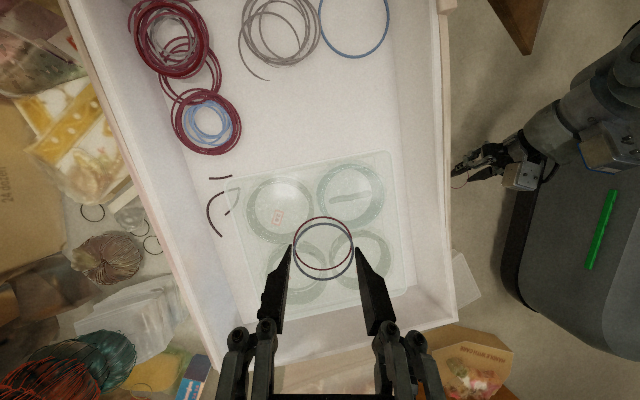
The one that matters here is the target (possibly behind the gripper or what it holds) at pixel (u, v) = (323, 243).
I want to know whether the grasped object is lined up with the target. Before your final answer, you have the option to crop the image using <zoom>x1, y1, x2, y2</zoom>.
<zoom>160, 50, 480, 370</zoom>
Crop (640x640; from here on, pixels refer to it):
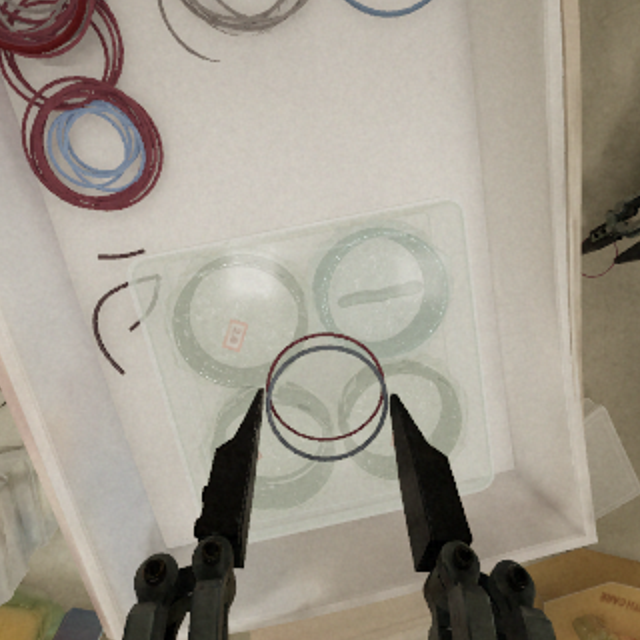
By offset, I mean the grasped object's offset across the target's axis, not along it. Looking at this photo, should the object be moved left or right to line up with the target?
It should be moved right.
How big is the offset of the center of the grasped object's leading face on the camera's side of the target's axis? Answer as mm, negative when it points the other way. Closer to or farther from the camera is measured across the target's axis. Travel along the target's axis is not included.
1
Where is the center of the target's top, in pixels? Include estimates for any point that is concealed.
[327, 386]
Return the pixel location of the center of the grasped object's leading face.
[327, 403]
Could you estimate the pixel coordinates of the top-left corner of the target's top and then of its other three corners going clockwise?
[120, 260], [464, 192], [498, 489], [207, 554]
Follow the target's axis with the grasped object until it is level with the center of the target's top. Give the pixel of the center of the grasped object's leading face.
[323, 385]
